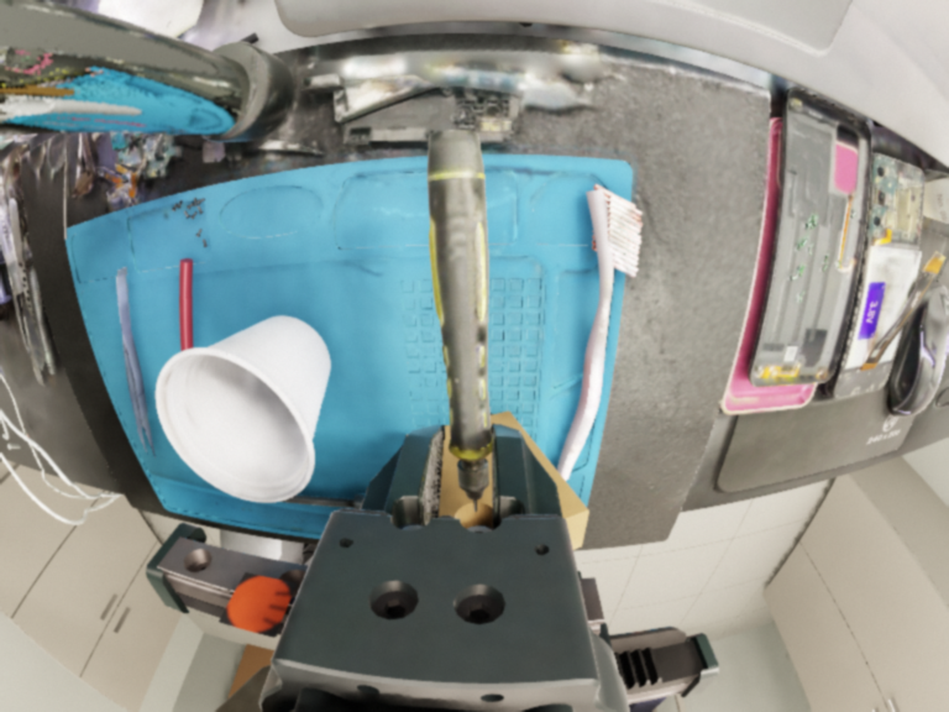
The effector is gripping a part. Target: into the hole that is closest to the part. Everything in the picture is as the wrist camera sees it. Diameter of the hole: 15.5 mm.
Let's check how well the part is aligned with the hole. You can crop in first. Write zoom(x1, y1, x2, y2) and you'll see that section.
zoom(390, 420, 540, 570)
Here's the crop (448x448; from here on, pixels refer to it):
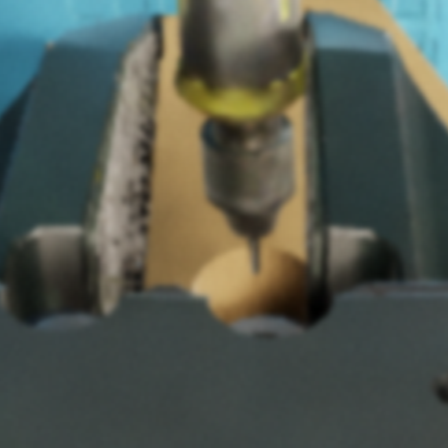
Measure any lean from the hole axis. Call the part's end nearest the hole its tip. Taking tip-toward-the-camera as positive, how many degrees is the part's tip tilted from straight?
8 degrees
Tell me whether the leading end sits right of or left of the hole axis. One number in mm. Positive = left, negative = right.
-0.2
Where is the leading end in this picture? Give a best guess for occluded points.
(255, 273)
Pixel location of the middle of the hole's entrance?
(255, 291)
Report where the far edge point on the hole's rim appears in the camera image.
(253, 246)
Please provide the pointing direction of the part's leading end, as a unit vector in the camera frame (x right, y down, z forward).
[0.05, 0.95, 0.31]
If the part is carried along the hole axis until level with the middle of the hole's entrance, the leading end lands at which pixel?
(257, 292)
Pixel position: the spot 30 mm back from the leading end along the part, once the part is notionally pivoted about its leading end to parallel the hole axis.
(244, 82)
